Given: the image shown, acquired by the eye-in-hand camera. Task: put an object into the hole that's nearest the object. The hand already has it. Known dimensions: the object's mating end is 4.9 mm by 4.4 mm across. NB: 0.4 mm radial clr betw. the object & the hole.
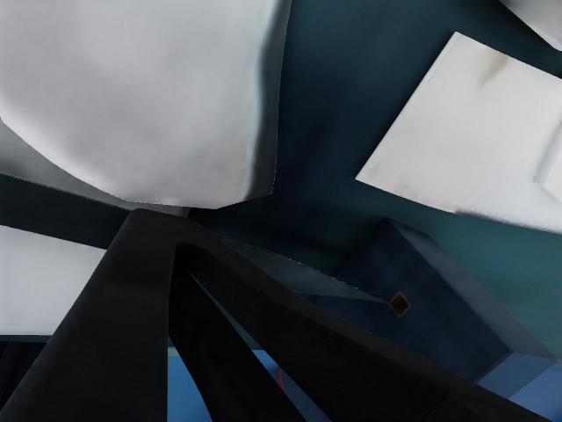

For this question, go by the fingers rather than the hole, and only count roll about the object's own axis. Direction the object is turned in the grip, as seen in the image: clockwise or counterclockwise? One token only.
counterclockwise

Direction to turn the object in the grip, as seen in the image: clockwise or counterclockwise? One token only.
clockwise

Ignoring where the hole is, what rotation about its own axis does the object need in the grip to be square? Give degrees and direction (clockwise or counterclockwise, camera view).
22.3° clockwise

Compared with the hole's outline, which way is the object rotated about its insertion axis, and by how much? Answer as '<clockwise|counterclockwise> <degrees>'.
counterclockwise 25.6

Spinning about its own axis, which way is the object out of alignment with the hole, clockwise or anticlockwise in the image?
It's out anticlockwise.

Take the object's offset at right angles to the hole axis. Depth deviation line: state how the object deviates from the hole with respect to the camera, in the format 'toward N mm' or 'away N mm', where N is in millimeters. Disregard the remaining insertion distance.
away 4.5 mm

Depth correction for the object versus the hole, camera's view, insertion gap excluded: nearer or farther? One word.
nearer

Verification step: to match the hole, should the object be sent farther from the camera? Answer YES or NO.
NO
